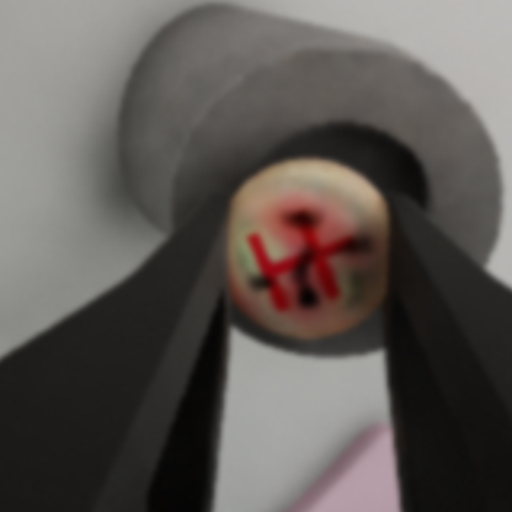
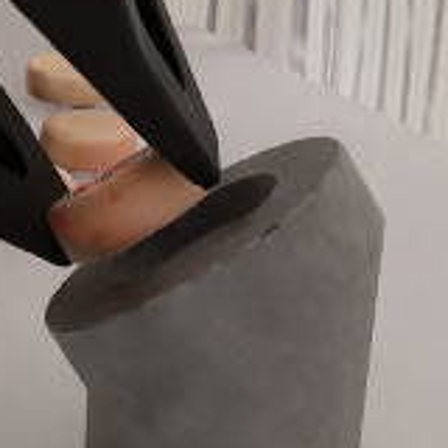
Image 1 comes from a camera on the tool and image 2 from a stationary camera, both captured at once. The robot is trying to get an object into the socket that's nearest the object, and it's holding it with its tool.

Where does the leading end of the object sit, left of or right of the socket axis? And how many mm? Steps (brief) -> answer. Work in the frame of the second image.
Leading end at (148, 225), socket at (191, 226)
Gap along the axis ≈ 4.0 mm
Pushed straight in, it lands at (161, 246)
Its miss has a component of 36.0 px left
Scale that way ≈ 6.35 px/mm
Offset = 36.0 / 6.35 = 5.7 mm
Final answer: Left, 5.7 mm
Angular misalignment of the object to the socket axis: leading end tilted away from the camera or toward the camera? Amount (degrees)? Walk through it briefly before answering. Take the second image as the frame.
If it were straight, the object would be seen about 77° from end-on
It's seen about 83° from end-on
Its back end leans 83 - 77 = 6° away from the camera, so its leading end points toward the camera
Final answer: Toward, 6 degrees
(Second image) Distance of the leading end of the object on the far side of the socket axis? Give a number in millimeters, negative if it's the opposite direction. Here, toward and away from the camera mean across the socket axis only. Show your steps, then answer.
The second image: leading end at (148, 225), socket at (191, 226)
The first image: leading end at (307, 238), socket at (338, 214)
Let g be the gap along the axis, d the offset away from the second image's camera, and s the offset to the right in the second image
s ≈ -5.7 mm
In the second image it looks 3.7 mm out along the axis: 0.97 g + 0.23 d = 3.7
In the first image it looks 2.7 mm out along the axis: 0.37 g - 0.92 d - 0.09 s = 2.7
Solving: g = 4.0 mm, d = -0.8 mm
Final answer: -0.8
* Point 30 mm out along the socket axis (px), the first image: (356, 301)
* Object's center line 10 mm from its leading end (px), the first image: (308, 259)
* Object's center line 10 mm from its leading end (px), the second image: (116, 171)
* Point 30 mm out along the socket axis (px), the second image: (93, 65)
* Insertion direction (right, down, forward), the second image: [0.49, 0.84, 0.22]
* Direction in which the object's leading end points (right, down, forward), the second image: [0.50, 0.86, 0.12]
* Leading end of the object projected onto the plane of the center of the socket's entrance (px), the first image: (306, 229)
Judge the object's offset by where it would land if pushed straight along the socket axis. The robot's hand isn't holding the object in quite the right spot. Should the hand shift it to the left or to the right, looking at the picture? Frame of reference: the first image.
It should shift it to the right.
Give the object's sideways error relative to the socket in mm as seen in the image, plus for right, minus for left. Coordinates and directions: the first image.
-5.5 mm
